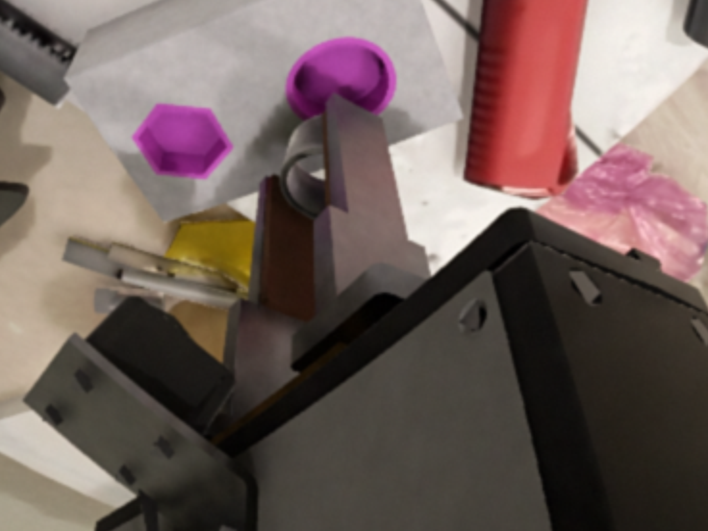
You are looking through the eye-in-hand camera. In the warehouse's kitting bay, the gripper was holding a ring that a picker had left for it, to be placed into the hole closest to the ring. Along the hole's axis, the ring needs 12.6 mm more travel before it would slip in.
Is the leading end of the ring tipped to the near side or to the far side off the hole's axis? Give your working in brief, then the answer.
Leading end at (332, 150)
10 mm back along its center line: (327, 169)
If it were straight, that would be at (335, 171)
The difference has a component of 2.4 px to the near side
At about 2.74 px/mm, that's 2.4 / 2.74 = 0.9 mm
Its back end leans asin(0.9 / 10) = 5° that way, so its leading end points to the far side
Final answer: far side
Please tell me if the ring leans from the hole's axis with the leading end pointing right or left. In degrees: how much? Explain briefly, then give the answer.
Leading end at (332, 150)
10 mm back along its center line: (327, 169)
If it were straight, that would be at (335, 171)
The difference has a component of 7.2 px left
At about 3.58 px/mm, that's 7.2 / 3.58 = 2.0 mm
Its back end leans asin(2.0 / 10) = 12° that way, so its leading end points right
Final answer: right, 12 degrees
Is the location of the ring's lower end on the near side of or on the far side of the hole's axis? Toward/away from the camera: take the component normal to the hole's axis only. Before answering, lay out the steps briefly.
Leading end at (332, 150), hole at (340, 84)
Gap along the axis ≈ 12.6 mm
Pushed straight in, it lands at (329, 125)
Its miss has a component of 38.4 px to the far side
Scale that way ≈ 2.74 px/mm
Offset = 38.4 / 2.74 = 14.0 mm
Final answer: far side
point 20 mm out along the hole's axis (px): (347, 123)
